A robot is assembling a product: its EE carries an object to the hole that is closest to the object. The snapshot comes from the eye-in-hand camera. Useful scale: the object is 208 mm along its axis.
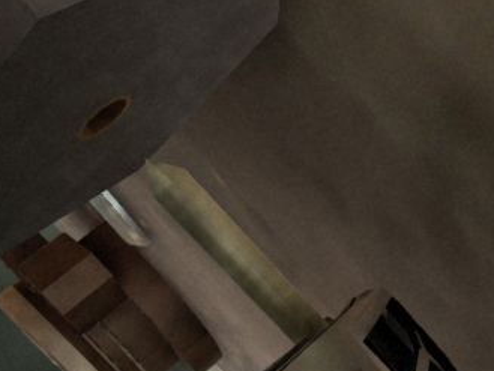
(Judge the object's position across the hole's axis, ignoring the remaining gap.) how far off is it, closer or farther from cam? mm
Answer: farther, 6 mm
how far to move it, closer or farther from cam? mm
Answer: closer, 6 mm
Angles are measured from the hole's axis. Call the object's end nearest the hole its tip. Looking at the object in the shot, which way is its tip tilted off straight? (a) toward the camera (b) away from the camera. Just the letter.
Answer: a
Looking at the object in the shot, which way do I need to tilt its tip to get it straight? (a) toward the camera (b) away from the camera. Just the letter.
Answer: b
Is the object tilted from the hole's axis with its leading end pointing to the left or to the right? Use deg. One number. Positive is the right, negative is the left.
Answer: 0
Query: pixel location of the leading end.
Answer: (145, 157)
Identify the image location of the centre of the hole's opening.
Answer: (104, 117)
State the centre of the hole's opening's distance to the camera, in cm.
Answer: 8.1 cm
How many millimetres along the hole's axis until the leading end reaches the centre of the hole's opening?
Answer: 3 mm
